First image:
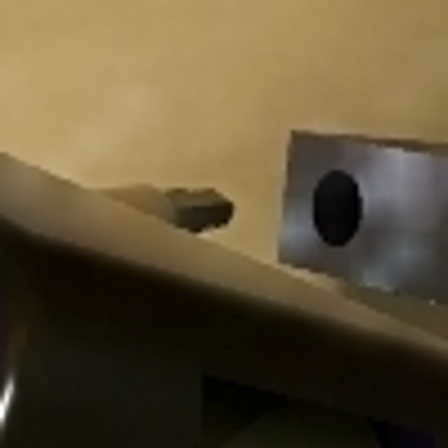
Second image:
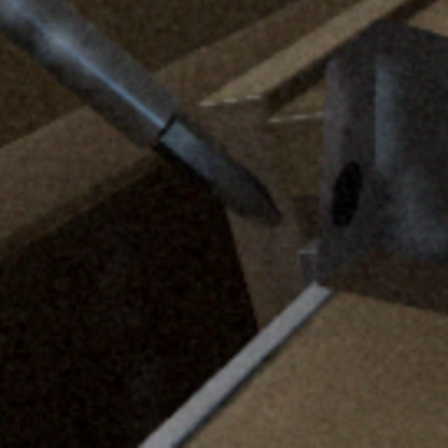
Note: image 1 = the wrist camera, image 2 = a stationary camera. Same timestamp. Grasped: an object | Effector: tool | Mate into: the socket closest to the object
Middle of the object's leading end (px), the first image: [228, 207]
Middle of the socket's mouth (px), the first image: [336, 208]
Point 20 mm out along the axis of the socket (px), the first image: [209, 199]
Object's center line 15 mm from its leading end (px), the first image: [172, 216]
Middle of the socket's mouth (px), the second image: [346, 194]
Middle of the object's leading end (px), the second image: [278, 223]
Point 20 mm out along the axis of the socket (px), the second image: [222, 164]
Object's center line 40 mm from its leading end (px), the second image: [63, 42]
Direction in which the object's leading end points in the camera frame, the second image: [0.76, 0.65, 0.06]
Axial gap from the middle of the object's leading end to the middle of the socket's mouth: 11.4 mm
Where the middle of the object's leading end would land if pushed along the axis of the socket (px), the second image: [349, 239]
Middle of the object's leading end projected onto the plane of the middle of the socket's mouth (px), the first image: [299, 212]

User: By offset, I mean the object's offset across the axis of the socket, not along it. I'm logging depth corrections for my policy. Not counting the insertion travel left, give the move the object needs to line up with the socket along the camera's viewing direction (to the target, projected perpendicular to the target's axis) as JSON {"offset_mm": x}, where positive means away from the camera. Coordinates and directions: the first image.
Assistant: {"offset_mm": -7.5}

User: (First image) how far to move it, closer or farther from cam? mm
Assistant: closer, 7.5 mm

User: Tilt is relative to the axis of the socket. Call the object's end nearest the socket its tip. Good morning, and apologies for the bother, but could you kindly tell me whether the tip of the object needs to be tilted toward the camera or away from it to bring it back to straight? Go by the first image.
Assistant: Toward

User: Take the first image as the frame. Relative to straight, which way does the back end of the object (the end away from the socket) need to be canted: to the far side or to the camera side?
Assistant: Far side

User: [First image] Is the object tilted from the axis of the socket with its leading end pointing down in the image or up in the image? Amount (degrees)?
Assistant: Up, 6°
